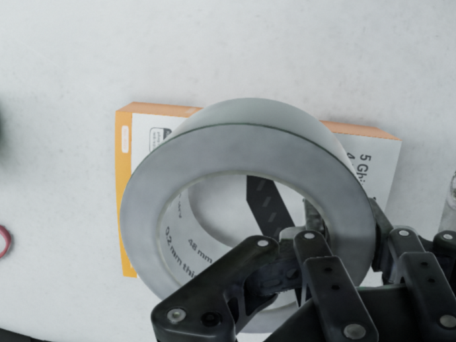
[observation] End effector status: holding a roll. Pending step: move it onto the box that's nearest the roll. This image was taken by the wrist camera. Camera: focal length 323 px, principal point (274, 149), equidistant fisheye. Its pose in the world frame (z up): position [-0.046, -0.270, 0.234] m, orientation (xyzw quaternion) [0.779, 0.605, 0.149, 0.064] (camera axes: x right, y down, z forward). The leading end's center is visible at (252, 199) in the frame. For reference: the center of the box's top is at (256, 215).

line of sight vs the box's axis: 29 deg
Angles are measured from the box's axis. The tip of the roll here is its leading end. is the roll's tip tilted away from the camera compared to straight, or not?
no
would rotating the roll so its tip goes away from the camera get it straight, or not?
yes
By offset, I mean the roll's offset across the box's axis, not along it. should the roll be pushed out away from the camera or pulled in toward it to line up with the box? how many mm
pushed out away from the camera, 25 mm
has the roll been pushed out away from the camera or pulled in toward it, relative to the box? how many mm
pulled in toward the camera, 25 mm
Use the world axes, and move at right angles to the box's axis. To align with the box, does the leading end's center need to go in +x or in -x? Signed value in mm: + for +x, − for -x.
25
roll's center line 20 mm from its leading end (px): (249, 217)
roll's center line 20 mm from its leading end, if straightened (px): (256, 215)
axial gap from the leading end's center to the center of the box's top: 26 mm
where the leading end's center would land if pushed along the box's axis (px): (249, 182)
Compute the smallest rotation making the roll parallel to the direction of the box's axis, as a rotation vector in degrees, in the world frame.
[-11, -1, 0]
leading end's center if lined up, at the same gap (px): (261, 235)
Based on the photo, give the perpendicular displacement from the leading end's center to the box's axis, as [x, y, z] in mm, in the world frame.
[25.2, -1.2, 0.0]
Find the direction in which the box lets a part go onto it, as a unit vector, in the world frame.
[0.00, 0.00, -1.00]
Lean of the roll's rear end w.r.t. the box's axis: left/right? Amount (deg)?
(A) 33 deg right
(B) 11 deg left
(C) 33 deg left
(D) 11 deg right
B
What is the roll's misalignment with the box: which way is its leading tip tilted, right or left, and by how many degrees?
Right, 11 degrees
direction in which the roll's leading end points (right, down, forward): [0.03, -0.34, 0.94]
